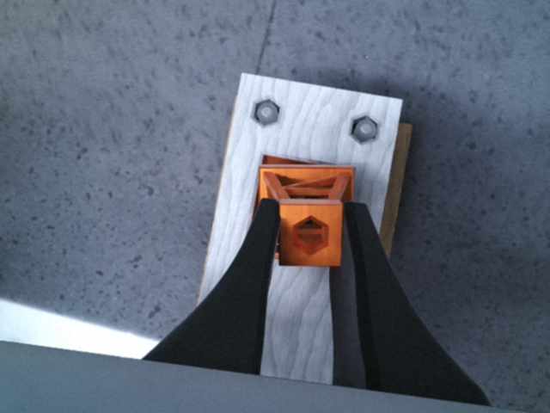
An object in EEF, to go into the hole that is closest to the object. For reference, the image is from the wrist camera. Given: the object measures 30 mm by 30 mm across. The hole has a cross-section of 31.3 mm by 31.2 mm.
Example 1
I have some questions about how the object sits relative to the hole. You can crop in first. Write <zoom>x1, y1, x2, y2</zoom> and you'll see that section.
<zoom>200, 80, 410, 290</zoom>
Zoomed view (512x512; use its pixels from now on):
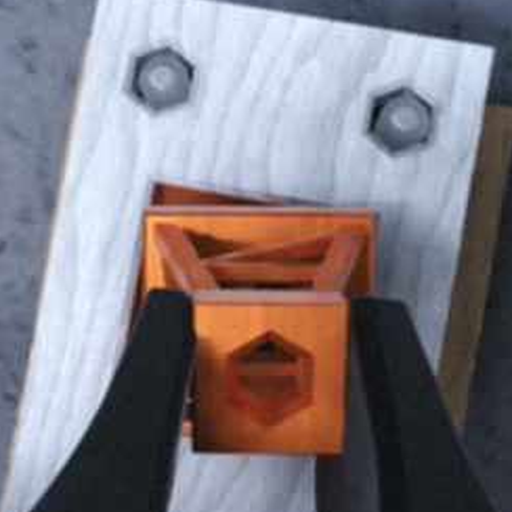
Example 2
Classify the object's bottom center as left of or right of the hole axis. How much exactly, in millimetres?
Right, 2 mm
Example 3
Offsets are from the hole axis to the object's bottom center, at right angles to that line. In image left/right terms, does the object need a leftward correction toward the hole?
Yes
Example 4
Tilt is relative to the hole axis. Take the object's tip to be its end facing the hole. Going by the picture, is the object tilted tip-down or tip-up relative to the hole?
tip-up
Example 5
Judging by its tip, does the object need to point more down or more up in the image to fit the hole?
down
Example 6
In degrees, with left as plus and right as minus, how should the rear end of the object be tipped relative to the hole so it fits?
+3.2°
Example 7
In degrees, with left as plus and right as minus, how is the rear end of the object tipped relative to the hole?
-3.2°
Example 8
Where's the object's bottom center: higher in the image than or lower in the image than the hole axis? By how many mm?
Lower, 1 mm
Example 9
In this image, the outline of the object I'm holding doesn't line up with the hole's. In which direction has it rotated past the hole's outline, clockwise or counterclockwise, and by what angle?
Counterclockwise, 9.7°.
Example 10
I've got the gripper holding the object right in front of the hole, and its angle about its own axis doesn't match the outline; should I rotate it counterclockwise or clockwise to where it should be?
Rotate it 9.7° clockwise.
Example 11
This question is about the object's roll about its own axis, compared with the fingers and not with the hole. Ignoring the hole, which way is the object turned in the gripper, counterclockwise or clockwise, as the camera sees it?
It's turned counterclockwise in the gripper.
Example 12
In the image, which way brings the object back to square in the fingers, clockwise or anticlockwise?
clockwise
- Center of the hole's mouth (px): (242, 308)
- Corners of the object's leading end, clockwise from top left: (144, 205), (367, 206), (362, 424), (144, 422)
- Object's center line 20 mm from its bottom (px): (261, 343)
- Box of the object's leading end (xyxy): [144, 205, 367, 424]
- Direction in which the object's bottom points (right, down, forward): [0.01, -0.16, 0.99]
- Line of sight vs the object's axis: 10.0°
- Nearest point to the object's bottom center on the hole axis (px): (241, 306)
